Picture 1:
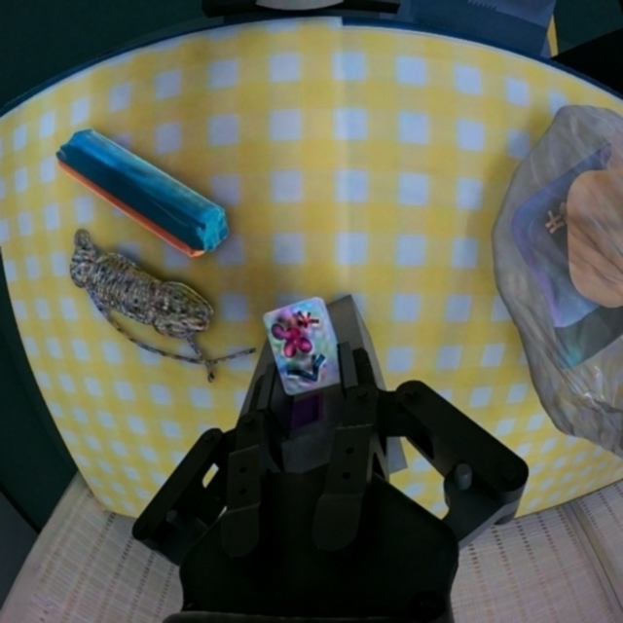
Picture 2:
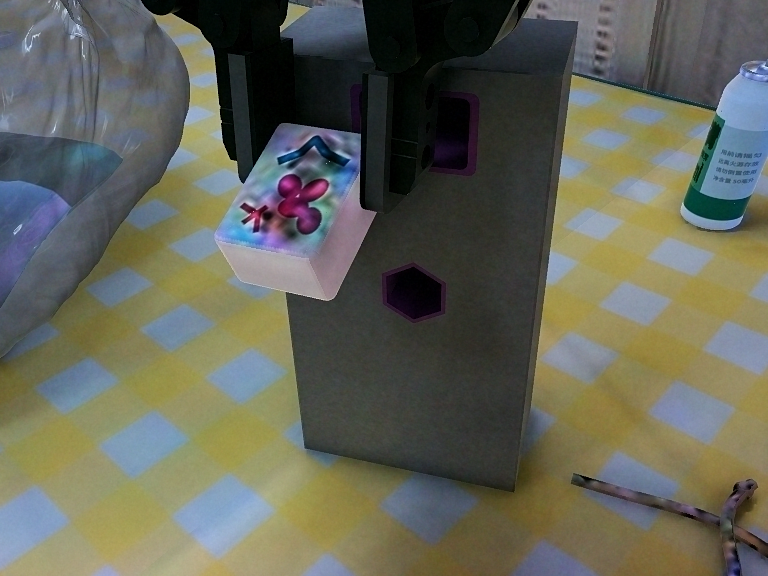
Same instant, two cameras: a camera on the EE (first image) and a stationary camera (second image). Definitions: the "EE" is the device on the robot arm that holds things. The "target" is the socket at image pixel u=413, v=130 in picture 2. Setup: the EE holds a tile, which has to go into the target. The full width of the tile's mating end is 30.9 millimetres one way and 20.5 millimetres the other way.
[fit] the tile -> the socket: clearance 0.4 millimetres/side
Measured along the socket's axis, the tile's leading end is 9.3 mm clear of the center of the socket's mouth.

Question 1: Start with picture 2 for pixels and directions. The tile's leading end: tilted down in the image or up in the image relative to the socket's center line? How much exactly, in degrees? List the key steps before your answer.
Leading end at x=336, y=152
30 mm back along its center line: x=290, y=233
If it were straight, that would be at x=297, y=202
The difference has a component of 37.4 px down in the image
At about 3.35 px/mm, that's 37.4 / 3.35 = 11.2 mm
Its back end leans asin(11.2 / 30) = 22° that way, so its leading end points up in the image
So: 22° up

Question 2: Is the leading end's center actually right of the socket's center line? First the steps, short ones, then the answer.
Leading end at x=336, y=152, socket at x=413, y=130
Gap along the axis ≈ 9.3 mm
Pushed straight in, it lands at x=347, y=138
Its miss has a component of 66.9 px left
Scale that way ≈ 3.36 px/mm
Offset = 66.9 / 3.36 = 19.9 mm
So: No

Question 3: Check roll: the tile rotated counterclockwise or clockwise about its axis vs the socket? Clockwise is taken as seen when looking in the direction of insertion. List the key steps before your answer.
Across its leading end, its midline runs from x=290, y=144 to x=385, y=160
Matched to the socket, that would run from x=289, y=142 to x=385, y=162
So it's rolled about 3° counterclockwise
So: Counterclockwise

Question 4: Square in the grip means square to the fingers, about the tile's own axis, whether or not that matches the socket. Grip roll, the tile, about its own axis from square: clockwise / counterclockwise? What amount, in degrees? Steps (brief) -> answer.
Across its leading end, its midline runs from x=290, y=144 to x=385, y=160
Square in the fingers, that would run from x=289, y=142 to x=385, y=161
So it's rolled about 3° counterclockwise
So: 3° counterclockwise

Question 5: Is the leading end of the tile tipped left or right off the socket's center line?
Right

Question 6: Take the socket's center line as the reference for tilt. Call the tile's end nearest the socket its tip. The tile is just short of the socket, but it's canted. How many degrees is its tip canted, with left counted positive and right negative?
-7°

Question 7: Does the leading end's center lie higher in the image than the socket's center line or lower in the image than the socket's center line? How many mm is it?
5.1 mm lower

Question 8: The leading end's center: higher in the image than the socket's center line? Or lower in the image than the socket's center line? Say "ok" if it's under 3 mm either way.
Lower
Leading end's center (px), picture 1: x=318, y=384
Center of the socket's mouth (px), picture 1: x=291, y=415
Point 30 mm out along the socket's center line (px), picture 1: x=262, y=372
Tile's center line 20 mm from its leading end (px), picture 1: x=307, y=347
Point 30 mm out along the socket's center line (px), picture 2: x=383, y=178
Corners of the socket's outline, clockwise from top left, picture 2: x=358, y=89, x=470, y=99, x=467, y=170, x=361, y=158
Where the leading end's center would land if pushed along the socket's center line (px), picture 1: x=326, y=397

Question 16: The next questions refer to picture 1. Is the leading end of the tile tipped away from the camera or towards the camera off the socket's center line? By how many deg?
18° towards

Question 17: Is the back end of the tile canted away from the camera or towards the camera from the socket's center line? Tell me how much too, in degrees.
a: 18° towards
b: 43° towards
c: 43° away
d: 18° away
d
